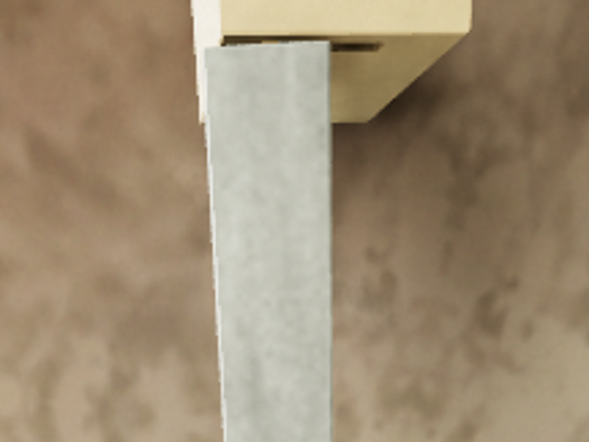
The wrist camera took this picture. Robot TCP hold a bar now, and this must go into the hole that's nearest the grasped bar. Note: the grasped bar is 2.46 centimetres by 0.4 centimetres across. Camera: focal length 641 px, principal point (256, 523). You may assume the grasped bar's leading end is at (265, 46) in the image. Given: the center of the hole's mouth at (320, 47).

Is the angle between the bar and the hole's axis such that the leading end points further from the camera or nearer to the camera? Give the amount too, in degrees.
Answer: 2° further
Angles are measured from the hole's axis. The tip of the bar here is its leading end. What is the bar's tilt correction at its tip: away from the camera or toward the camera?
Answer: The tip needs 2° toward the camera.
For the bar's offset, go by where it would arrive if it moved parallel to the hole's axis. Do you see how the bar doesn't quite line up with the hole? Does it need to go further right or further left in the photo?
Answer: It needs to go further right.
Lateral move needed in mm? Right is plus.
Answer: 10.8 mm
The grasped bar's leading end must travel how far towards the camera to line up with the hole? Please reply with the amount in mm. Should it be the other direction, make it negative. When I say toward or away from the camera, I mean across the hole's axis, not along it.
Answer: -7.5
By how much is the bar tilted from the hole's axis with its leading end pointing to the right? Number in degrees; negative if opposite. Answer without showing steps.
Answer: 0
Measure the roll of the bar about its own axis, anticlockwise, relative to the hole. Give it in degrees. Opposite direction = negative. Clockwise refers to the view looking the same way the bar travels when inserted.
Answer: 8
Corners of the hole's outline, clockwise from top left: (259, 43), (385, 42), (377, 51), (256, 52)
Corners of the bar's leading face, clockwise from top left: (200, 45), (330, 38), (328, 47), (202, 54)
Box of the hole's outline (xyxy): [256, 42, 385, 52]
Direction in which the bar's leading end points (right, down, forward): [-0.04, -0.95, -0.30]
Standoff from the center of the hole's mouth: 1.5 mm
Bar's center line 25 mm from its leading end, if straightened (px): (271, 191)
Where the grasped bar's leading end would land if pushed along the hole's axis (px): (265, 37)
